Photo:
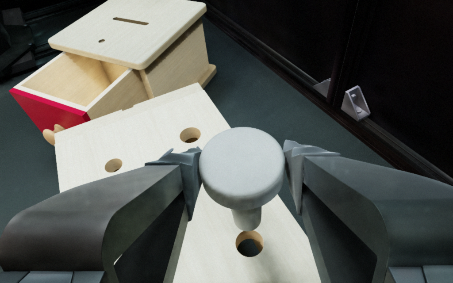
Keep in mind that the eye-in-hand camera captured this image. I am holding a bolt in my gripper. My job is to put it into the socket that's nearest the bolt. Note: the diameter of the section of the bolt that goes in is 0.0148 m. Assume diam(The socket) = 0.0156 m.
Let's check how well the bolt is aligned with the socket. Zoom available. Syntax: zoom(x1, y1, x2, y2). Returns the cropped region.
zoom(180, 123, 340, 283)
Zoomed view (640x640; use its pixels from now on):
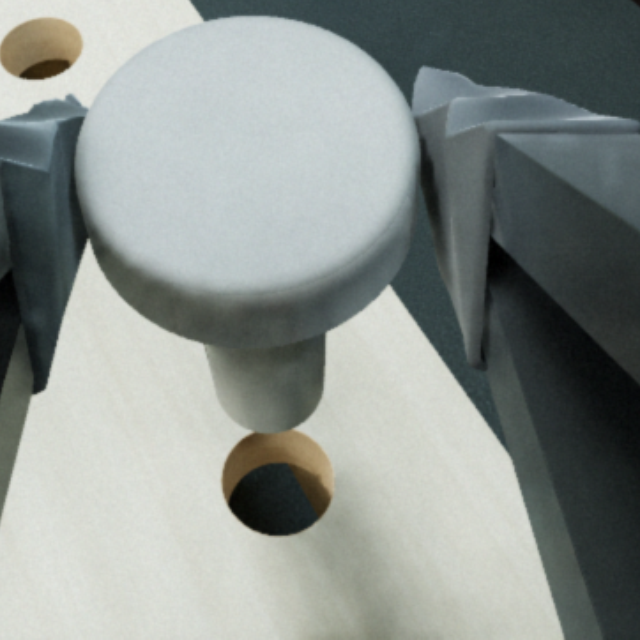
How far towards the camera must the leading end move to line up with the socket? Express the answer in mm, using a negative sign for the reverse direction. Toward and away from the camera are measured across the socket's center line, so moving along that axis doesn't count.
5.8
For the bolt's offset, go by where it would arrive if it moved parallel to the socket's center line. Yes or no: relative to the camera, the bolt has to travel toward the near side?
Yes
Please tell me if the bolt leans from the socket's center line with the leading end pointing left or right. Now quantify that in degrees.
Right, 1°
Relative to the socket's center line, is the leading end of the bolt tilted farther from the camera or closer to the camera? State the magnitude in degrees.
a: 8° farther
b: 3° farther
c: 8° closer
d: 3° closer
b
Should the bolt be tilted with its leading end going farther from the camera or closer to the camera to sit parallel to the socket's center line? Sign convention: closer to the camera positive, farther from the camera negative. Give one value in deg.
3
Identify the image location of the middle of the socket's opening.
(277, 480)
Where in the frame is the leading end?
(269, 381)
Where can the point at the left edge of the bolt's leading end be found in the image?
(214, 385)
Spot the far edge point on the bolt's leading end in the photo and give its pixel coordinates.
(265, 331)
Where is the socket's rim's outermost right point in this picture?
(334, 476)
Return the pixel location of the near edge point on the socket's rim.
(281, 536)
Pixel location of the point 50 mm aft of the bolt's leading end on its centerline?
(247, 169)
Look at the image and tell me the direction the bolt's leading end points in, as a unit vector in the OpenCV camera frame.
[0.10, 0.62, 0.78]
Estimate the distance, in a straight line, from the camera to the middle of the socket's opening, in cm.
17.8 cm
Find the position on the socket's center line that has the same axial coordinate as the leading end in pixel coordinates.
(273, 423)
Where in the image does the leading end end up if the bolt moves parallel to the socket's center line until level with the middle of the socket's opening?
(273, 440)
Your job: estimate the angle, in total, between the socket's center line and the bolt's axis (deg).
3°
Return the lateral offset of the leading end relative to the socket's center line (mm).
5.8 mm
